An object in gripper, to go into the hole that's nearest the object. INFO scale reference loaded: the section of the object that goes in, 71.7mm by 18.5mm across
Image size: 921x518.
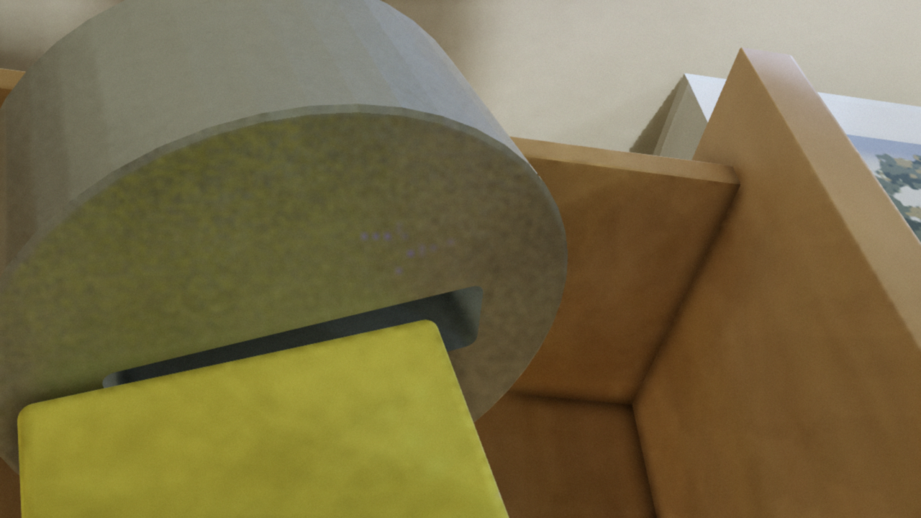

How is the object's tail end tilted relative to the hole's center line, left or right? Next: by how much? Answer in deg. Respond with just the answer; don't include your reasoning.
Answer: 3° left

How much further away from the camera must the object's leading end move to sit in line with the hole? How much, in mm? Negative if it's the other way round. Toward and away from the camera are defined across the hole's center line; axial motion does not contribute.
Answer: 5

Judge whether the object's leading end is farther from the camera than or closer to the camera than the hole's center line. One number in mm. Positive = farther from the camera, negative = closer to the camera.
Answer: -5

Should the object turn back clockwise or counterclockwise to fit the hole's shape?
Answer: counterclockwise

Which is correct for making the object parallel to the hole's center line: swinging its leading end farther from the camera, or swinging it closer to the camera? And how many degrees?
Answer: 12° farther
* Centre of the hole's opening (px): (310, 358)
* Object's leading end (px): (244, 376)
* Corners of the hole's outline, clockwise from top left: (99, 376), (484, 281), (476, 343), (124, 439)
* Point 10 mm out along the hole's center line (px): (323, 397)
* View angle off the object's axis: 63°
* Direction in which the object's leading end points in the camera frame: [-0.33, -0.80, 0.50]
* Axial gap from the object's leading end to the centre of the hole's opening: 4 mm
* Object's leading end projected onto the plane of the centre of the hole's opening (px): (240, 361)
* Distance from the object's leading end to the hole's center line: 13 mm
